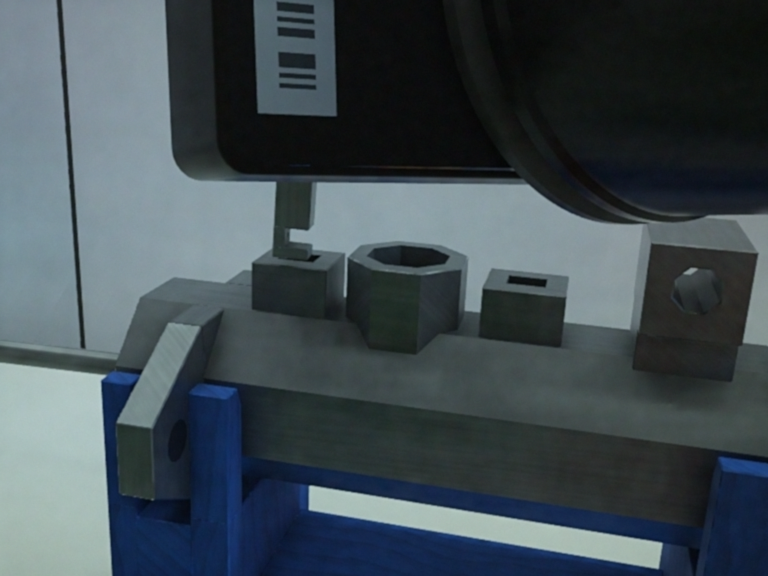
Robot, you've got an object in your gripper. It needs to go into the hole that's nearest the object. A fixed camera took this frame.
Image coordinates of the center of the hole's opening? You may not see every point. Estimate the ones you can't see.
[299, 257]
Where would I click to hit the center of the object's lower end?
[292, 255]
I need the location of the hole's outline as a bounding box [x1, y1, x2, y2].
[277, 251, 321, 262]
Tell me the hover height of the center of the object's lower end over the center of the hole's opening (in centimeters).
0.3
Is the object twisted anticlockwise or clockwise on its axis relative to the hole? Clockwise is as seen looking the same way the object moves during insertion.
Anticlockwise
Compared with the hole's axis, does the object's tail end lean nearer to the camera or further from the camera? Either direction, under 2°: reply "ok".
ok
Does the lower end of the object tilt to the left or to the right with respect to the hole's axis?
Left
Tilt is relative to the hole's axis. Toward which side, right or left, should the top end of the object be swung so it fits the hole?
left
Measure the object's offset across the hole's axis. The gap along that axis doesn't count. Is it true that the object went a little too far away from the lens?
No
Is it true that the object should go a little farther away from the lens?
Yes
